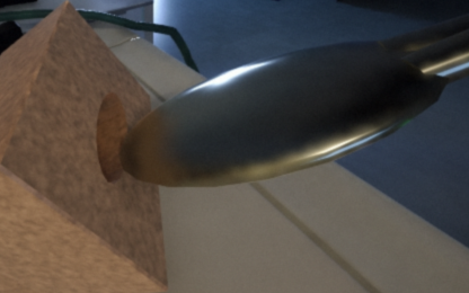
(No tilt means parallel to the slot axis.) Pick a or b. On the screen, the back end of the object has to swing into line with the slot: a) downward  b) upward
b
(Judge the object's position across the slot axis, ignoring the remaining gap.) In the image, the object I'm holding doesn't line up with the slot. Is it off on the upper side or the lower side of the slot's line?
lower
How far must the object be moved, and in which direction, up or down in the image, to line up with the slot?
7 mm up
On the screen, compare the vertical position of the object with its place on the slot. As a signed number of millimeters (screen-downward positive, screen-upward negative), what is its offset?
+7 mm
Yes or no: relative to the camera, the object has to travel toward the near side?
No
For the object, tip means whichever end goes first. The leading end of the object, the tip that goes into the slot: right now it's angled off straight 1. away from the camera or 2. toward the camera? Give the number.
2
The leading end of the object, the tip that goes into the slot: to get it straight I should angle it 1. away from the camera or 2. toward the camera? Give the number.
1
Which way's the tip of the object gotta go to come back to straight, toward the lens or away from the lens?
Away
